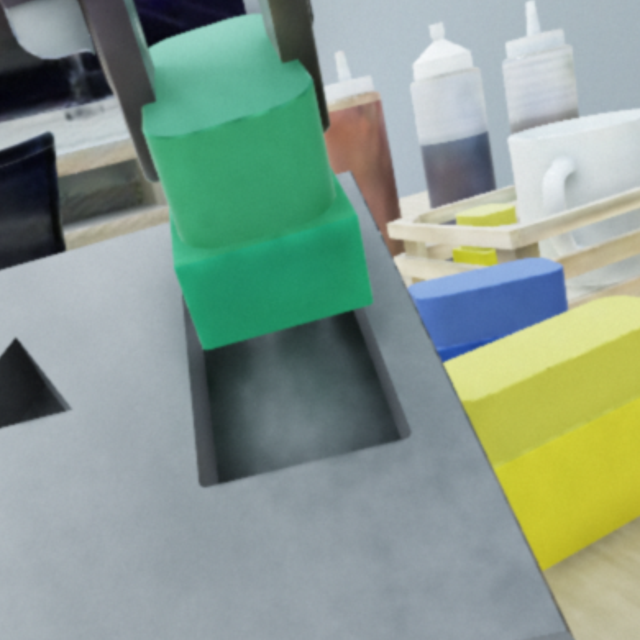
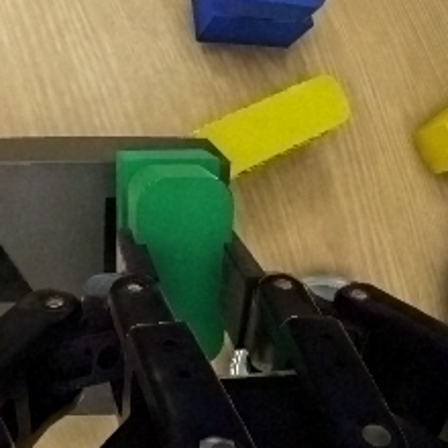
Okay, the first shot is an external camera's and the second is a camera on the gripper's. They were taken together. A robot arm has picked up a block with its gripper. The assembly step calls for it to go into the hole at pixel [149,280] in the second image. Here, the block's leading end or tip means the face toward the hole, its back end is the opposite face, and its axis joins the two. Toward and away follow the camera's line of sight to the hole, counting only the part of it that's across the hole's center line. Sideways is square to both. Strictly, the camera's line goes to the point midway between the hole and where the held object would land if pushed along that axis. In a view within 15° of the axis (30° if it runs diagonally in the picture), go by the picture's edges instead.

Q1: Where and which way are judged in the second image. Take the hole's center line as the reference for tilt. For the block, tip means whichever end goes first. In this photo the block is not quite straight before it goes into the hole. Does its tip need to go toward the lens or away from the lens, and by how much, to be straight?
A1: Toward the lens, 5°
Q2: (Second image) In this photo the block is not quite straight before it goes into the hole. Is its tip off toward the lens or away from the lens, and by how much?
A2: Away from the lens, 5°
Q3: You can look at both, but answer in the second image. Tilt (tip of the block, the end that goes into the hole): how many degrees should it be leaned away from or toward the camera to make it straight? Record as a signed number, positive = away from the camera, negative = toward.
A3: -5°
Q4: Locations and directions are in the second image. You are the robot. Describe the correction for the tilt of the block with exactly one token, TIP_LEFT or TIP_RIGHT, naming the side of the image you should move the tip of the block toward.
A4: TIP_RIGHT
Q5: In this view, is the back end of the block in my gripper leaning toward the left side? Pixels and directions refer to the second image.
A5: No
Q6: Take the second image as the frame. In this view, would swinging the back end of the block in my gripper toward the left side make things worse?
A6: No
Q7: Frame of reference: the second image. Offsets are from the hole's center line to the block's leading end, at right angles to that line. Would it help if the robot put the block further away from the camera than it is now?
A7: Yes
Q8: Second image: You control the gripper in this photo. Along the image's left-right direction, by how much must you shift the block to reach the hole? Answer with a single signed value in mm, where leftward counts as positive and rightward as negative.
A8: +9 mm
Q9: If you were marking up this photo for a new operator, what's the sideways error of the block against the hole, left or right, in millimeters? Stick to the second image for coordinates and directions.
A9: Right, 9 mm
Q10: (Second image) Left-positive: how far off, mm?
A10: -9 mm
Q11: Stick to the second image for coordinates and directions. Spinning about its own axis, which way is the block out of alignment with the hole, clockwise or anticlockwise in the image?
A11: It's out anticlockwise.
